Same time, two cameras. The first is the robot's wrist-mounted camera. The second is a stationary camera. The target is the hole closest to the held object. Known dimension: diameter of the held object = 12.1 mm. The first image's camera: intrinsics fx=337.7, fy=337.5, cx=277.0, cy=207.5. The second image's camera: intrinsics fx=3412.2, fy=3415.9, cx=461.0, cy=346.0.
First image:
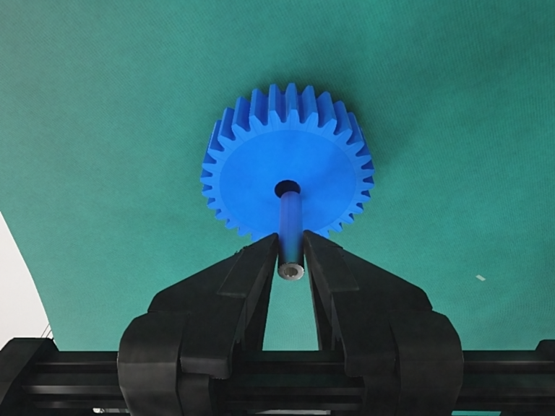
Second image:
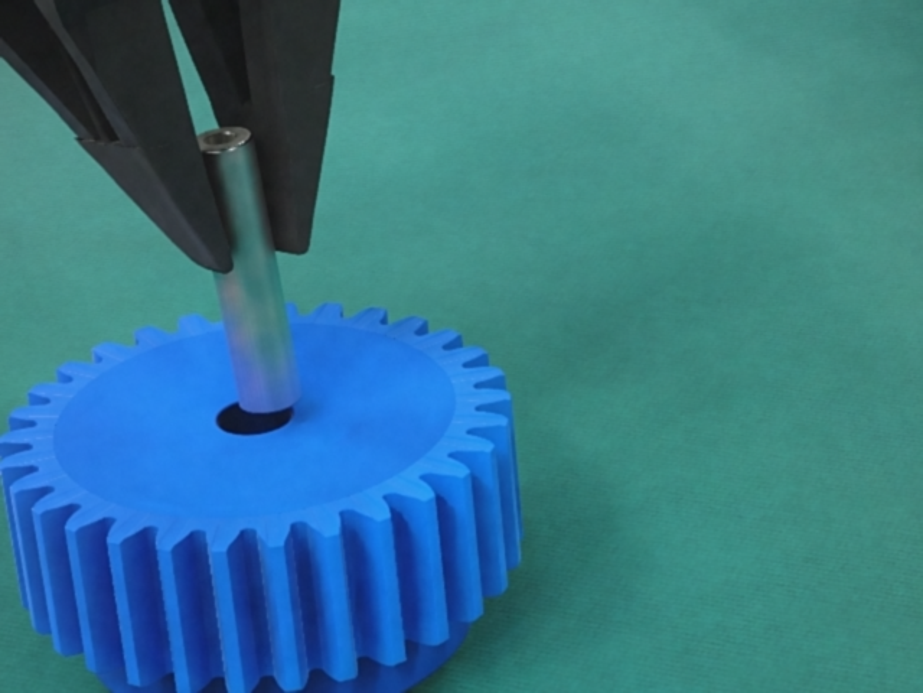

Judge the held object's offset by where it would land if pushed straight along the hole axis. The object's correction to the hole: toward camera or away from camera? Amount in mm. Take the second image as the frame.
Away from camera, 2.1 mm.

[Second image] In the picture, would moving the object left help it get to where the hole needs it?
Yes

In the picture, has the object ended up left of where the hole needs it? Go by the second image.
No

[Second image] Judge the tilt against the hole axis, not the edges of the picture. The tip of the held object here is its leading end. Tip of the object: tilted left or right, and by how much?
Right by 4°

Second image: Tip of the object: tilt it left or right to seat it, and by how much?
Left by 4°

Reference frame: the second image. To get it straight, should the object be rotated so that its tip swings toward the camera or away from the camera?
Away from the camera

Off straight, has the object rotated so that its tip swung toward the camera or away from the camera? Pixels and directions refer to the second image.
Toward the camera

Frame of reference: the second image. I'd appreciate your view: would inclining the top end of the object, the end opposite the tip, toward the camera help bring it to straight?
Yes
